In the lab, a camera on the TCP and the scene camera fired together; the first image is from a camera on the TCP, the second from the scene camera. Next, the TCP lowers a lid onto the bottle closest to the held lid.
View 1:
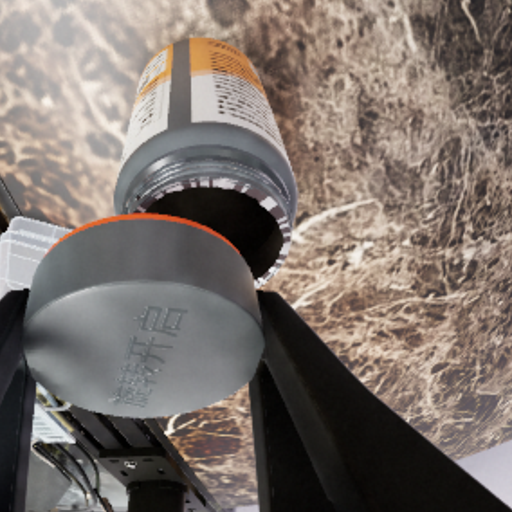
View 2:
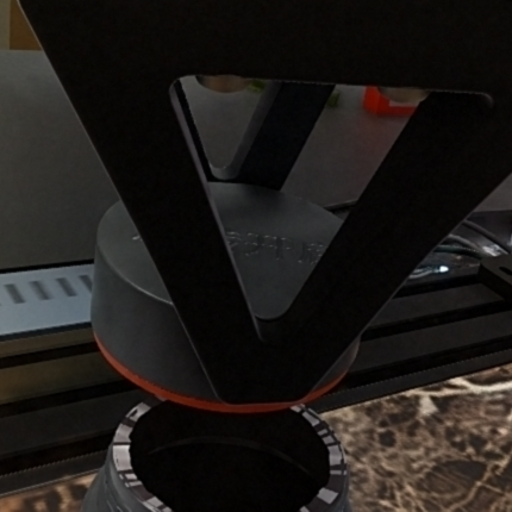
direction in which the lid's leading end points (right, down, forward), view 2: [-0.20, 0.85, 0.48]
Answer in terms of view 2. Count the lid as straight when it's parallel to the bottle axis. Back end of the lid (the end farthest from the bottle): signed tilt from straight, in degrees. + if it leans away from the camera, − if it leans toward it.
-5°
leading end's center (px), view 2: (226, 327)
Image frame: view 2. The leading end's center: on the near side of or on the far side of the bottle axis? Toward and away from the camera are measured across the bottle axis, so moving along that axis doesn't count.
far side
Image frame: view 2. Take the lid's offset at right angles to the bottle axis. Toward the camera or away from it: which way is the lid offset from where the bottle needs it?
Away
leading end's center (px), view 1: (142, 296)
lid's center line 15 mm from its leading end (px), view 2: (237, 260)
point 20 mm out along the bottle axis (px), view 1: (209, 306)
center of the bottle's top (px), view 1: (207, 247)
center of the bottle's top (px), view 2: (232, 448)
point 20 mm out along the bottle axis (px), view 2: (247, 357)
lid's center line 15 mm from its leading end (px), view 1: (142, 349)
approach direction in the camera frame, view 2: [-0.18, 0.89, 0.41]
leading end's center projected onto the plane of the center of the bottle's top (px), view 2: (216, 400)
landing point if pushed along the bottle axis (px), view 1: (148, 247)
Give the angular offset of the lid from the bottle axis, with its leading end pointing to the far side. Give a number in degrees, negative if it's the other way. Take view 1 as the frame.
0
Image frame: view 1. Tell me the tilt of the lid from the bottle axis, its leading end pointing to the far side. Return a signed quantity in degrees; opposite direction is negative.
0
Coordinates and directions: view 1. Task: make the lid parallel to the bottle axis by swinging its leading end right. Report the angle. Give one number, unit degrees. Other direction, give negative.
5
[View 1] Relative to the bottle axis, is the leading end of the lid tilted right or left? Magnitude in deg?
left, 5 deg
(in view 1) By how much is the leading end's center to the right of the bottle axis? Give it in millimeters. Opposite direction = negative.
-15.2
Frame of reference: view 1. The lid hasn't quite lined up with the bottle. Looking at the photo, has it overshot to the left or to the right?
It has overshot to the left.
